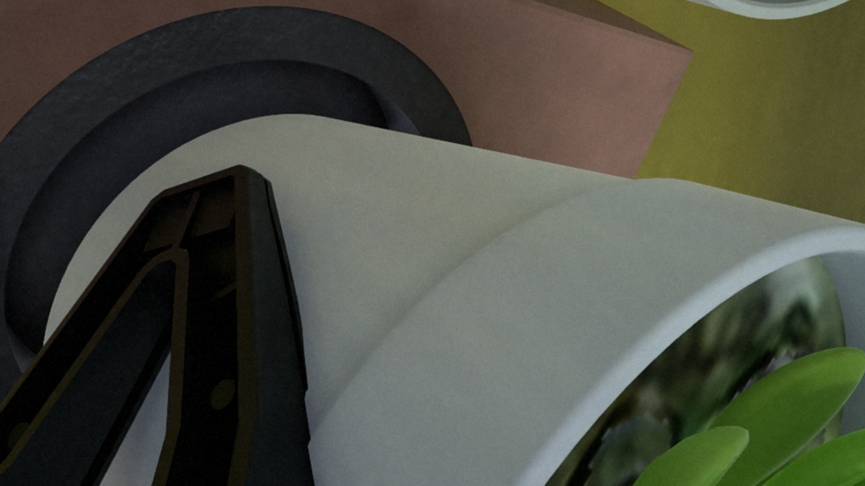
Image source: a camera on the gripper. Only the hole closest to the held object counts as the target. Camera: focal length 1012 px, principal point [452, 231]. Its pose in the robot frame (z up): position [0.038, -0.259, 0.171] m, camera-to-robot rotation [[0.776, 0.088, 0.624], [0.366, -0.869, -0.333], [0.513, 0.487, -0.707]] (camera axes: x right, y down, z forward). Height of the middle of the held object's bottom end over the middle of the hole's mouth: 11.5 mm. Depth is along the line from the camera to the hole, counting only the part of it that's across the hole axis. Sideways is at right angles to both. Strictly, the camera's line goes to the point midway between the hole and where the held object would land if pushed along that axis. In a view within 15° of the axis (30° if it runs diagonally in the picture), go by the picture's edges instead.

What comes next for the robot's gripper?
Tilt the held object's back end 11.9° left and 3.2° farther from the camera, pivoting on its leading end. Move the held object 3.2 mm right and 1.4 mm closer to the camera. Then slide it straight in.
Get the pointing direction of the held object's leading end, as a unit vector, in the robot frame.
[-0.10, -0.19, -0.98]
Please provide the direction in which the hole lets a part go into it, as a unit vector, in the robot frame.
[0.00, 0.00, -1.00]
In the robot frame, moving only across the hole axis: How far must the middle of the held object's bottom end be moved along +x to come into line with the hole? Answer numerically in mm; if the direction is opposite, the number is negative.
1.3
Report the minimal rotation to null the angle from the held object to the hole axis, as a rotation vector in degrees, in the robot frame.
[11, -6, 0]
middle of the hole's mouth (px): [245, 271]
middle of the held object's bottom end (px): [259, 326]
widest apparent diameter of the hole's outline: 463 px
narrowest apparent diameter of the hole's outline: 357 px
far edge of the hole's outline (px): [332, 397]
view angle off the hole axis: 39.1°
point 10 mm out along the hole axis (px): [268, 303]
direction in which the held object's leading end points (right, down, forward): [-0.65, -0.32, 0.69]
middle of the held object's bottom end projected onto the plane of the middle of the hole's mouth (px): [233, 288]
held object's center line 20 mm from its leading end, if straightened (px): [311, 402]
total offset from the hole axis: 3.5 mm
